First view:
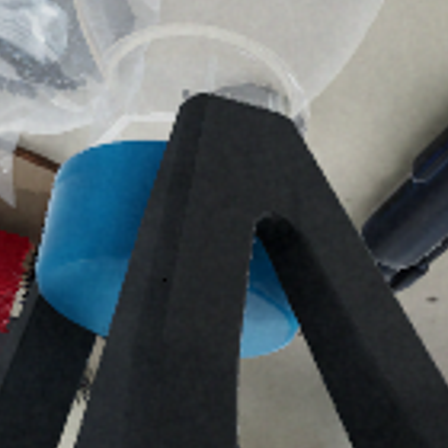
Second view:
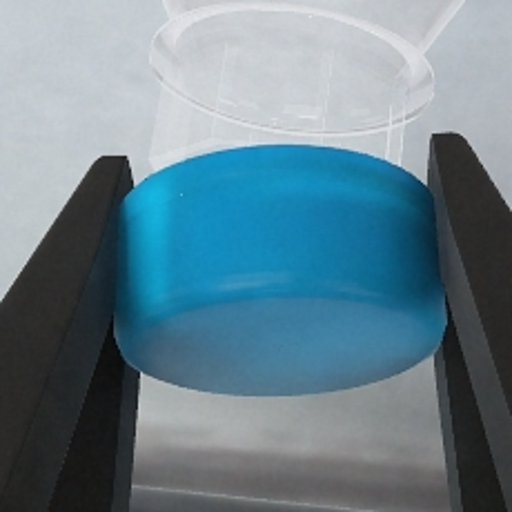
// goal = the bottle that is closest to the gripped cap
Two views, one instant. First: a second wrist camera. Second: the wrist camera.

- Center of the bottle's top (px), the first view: [184, 181]
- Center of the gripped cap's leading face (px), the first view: [179, 203]
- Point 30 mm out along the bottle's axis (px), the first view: [146, 401]
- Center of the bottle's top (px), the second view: [275, 188]
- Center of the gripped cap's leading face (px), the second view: [277, 217]
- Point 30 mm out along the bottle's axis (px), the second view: [233, 488]
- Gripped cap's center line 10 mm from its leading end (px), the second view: [280, 310]
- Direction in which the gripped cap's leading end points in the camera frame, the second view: [-0.03, -0.85, 0.52]
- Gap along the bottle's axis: 3 mm
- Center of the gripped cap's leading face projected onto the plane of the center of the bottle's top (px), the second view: [281, 188]
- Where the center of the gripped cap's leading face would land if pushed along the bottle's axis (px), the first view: [182, 183]

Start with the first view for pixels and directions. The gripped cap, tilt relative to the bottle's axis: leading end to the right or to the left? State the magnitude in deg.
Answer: 1° left

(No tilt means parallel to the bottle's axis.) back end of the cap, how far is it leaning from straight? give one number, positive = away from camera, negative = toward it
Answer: +12°

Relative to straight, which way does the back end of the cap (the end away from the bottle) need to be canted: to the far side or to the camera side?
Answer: Camera side

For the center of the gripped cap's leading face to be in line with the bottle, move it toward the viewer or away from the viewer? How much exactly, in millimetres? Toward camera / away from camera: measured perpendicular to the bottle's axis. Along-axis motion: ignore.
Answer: 1 mm toward

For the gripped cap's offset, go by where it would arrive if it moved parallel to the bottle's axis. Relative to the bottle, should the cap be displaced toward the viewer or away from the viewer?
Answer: Toward the viewer

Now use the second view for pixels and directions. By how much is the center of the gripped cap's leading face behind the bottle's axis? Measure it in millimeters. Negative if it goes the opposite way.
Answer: 0

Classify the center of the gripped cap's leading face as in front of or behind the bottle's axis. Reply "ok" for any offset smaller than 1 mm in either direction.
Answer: ok

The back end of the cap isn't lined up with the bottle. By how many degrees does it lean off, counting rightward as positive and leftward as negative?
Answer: +9°

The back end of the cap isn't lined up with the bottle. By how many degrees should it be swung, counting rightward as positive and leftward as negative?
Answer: -9°
